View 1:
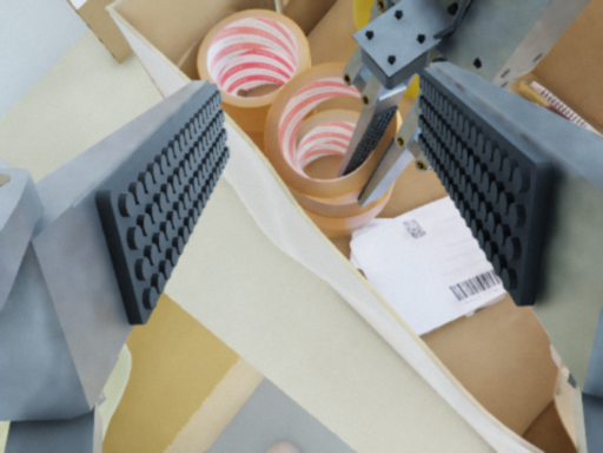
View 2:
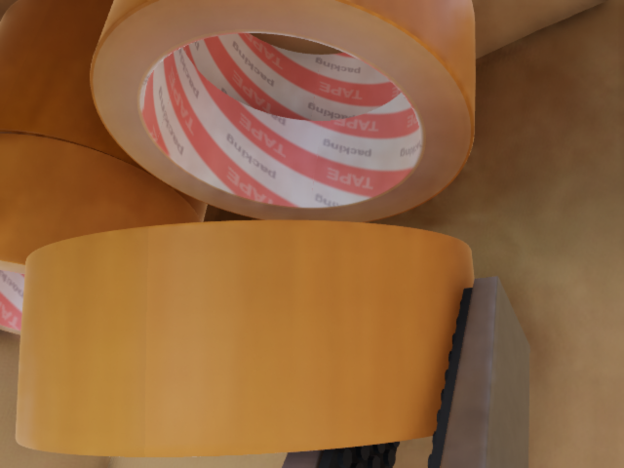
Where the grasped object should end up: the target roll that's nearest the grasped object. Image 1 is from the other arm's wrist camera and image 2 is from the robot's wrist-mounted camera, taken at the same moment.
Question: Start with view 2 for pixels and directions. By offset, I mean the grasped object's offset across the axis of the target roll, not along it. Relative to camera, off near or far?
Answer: Near

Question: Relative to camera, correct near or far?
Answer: Far

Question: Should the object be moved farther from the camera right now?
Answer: Yes

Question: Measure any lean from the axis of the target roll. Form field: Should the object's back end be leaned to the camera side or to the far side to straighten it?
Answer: The back end should be leaned 14° to the camera side.

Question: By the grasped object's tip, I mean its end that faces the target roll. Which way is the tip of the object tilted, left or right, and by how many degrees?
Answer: Left, 11 degrees

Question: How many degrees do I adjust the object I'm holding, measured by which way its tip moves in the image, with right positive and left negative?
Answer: 11°

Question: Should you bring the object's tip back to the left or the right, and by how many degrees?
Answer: The right, 11°
